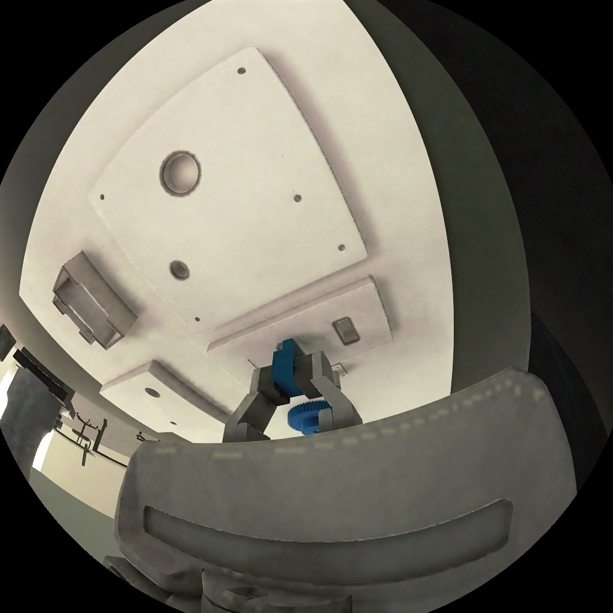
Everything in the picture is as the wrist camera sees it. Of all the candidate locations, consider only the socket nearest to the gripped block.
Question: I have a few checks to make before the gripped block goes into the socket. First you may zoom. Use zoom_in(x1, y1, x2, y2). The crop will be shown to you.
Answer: zoom_in(230, 290, 360, 420)
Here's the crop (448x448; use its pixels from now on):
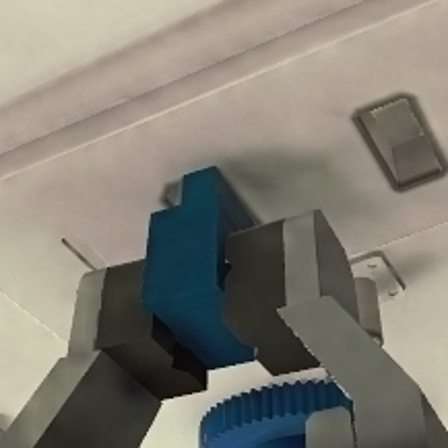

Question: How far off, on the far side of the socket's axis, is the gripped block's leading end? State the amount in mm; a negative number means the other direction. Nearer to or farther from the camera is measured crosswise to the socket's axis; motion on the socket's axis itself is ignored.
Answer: -10.7

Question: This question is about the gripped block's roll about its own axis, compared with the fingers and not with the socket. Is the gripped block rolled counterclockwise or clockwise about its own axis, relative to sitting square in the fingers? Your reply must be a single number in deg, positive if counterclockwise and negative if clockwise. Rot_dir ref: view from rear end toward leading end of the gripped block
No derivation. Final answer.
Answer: 0.2

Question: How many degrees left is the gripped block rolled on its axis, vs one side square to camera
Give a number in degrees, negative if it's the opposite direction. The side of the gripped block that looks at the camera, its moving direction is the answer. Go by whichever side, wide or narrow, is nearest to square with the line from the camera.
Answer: 27.6

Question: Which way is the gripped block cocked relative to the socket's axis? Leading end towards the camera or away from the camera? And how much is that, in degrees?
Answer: 0.0 degrees
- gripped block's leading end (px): [215, 203]
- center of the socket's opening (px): [213, 215]
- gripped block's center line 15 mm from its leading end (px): [212, 273]
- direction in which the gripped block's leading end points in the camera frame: [-0.01, -0.61, 0.80]
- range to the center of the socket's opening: 14.5 cm
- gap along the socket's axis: 6.5 mm
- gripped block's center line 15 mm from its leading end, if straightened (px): [214, 273]
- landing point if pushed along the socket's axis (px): [216, 175]
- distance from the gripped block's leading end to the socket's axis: 10.7 mm
